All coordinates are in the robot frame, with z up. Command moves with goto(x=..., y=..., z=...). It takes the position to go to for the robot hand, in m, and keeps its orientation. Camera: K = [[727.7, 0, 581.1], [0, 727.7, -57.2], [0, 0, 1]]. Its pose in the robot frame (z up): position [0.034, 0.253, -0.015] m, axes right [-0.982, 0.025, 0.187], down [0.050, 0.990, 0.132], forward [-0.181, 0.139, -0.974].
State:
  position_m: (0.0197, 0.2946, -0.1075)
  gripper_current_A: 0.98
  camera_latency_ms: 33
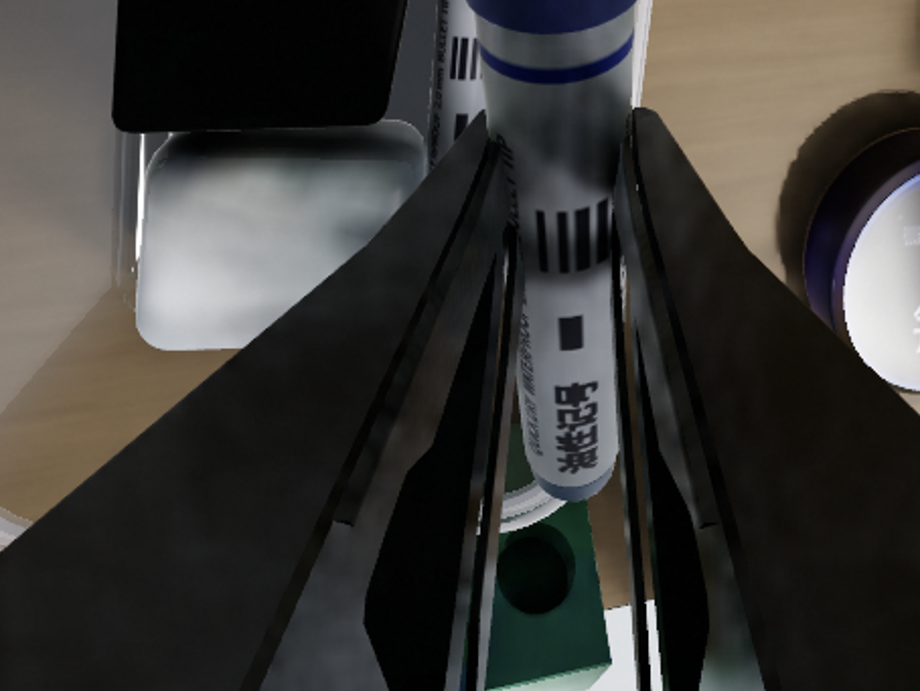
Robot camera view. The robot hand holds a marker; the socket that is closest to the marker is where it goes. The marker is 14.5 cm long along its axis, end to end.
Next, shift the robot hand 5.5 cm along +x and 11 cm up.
goto(x=0.0747, y=0.2946, z=0.0025)
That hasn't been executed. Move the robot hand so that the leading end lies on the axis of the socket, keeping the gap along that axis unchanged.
goto(x=0.0194, y=0.2962, z=-0.1048)
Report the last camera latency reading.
33 ms
